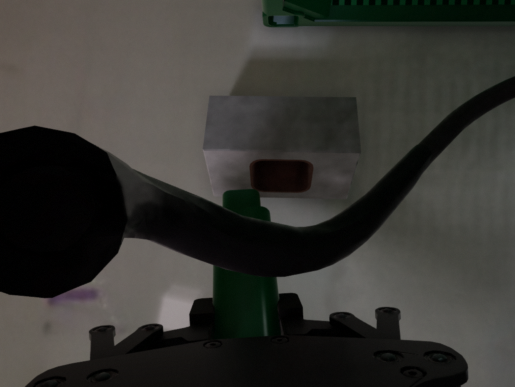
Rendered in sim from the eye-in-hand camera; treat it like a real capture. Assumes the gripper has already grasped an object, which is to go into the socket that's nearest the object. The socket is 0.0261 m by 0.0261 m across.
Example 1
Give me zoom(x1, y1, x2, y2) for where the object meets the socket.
zoom(130, 77, 440, 387)
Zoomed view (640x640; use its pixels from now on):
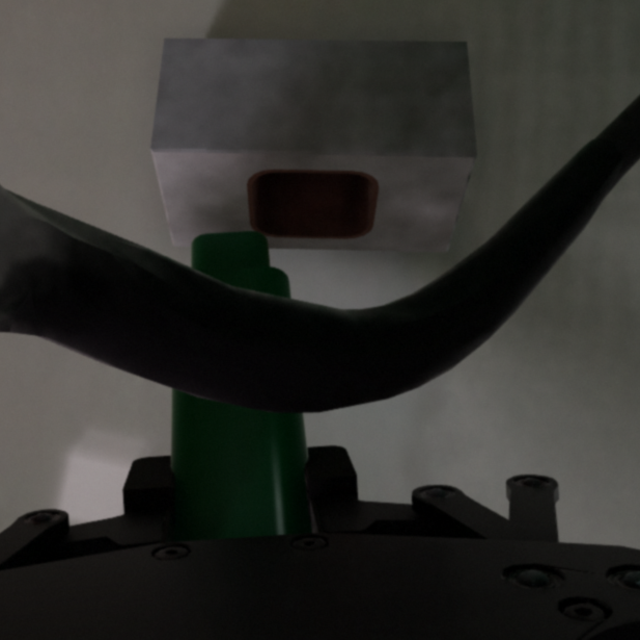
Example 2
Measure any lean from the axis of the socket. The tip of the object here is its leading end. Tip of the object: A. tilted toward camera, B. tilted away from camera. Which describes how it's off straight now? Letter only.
B
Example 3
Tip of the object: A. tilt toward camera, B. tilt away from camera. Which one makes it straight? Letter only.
A
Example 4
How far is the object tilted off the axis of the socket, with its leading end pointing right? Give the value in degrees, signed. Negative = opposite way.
-6
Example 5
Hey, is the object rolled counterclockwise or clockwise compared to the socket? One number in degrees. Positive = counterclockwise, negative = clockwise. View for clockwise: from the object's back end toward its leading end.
-1
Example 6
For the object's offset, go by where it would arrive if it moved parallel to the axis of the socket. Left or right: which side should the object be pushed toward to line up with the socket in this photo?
right
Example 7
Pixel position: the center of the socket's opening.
[312, 206]
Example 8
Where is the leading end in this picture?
[230, 256]
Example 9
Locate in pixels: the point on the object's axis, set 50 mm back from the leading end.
[240, 463]
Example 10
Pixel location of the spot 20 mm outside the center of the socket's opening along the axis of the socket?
[310, 286]
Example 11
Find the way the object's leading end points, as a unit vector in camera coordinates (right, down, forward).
[-0.06, -0.71, 0.70]
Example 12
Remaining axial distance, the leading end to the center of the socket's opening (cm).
1.36 cm
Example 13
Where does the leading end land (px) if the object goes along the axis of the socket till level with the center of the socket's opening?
[233, 202]
